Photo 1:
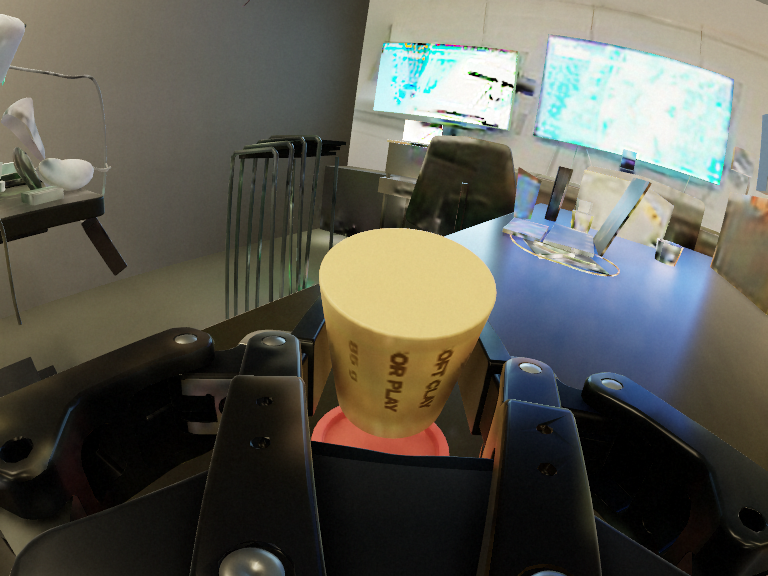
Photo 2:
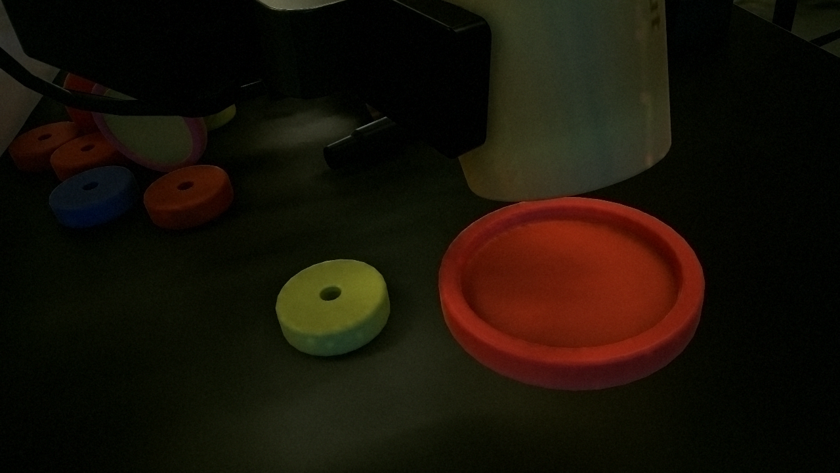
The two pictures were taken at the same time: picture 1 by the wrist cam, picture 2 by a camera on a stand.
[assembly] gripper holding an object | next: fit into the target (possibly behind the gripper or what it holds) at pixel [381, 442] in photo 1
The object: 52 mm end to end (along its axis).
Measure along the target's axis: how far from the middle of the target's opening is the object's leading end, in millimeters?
25.4 mm

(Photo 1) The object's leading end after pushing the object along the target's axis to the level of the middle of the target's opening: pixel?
(381, 442)

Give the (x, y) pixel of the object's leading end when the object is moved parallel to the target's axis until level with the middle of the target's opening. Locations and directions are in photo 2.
(564, 266)

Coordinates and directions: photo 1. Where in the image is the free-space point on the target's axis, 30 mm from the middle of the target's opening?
(392, 381)

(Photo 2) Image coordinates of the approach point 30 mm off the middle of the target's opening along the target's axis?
(567, 140)

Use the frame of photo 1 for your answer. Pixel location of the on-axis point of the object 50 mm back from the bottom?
(408, 279)

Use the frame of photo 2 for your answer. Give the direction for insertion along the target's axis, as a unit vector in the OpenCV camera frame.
[0.12, 0.80, 0.59]

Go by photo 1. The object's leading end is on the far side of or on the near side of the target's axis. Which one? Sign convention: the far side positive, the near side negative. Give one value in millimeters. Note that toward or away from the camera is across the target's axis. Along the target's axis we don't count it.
-0.3

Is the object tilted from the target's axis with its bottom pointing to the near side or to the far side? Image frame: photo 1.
Far side

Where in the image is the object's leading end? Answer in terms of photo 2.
(565, 162)

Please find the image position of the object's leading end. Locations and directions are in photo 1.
(390, 392)

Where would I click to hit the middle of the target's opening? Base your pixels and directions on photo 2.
(565, 266)

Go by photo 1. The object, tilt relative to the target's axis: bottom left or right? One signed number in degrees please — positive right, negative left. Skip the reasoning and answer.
+1

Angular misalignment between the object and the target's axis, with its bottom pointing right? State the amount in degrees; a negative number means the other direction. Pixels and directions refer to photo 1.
+1

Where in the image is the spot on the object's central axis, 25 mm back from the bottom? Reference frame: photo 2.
(538, 27)
